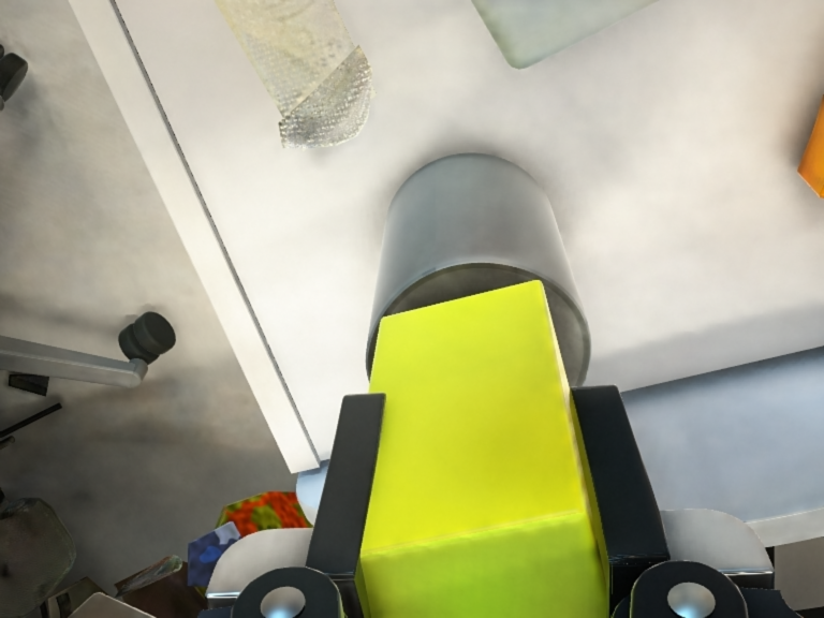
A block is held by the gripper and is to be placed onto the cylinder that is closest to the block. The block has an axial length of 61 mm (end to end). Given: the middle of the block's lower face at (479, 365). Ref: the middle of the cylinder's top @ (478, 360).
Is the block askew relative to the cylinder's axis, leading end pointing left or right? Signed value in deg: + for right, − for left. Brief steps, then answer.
Leading end at (479, 365)
50 mm back along its center line: (487, 560)
If it were straight, that would be at (494, 567)
The difference has a component of 6.7 px left
At about 7.55 px/mm, that's 6.7 / 7.55 = 0.9 mm
Its back end leans asin(0.9 / 50) = 1° that way, so its leading end points right
So: +1
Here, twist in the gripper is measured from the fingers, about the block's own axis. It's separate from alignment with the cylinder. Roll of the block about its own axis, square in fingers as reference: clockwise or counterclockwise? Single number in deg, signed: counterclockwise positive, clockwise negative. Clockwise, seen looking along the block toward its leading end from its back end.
+11
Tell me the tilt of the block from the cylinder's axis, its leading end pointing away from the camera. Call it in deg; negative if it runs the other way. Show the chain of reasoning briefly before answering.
If it were straight, the block would be seen about 33° from end-on
It's seen about 31° from end-on
Its back end leans 33 - 31 = 2° closer to the camera, so its leading end points farther from the camera
So: +2
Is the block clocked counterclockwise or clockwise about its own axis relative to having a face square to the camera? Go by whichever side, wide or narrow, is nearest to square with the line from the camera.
Counterclockwise
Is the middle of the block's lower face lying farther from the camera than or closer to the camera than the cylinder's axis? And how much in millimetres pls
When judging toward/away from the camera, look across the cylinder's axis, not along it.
Closer, 3.6 mm
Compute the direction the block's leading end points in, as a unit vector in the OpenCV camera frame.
[0.05, -0.46, 0.89]
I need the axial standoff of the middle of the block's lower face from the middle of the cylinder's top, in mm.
7.6 mm
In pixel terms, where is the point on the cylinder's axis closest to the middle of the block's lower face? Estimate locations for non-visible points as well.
(479, 381)
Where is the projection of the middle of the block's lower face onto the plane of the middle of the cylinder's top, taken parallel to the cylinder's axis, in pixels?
(478, 344)
